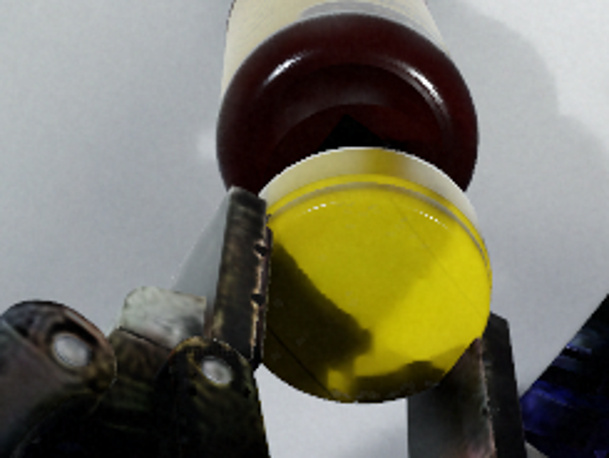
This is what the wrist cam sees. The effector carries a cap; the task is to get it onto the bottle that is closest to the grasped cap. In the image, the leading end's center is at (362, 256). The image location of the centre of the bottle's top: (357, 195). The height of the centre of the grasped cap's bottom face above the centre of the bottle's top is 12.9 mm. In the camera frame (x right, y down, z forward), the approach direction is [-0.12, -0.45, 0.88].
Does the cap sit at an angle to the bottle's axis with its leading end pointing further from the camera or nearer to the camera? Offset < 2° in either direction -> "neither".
Nearer
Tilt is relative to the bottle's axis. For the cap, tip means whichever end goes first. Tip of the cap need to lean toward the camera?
No
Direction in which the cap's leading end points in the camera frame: [-0.06, -0.56, 0.83]
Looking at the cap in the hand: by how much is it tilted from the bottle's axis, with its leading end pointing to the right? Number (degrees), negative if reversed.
4
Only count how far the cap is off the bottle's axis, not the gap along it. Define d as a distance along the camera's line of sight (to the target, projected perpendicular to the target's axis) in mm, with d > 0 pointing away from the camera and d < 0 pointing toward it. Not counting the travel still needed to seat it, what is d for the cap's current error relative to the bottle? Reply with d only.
5.4
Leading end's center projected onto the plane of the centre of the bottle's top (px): (356, 225)
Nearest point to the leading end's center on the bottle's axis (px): (362, 225)
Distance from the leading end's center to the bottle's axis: 5.5 mm
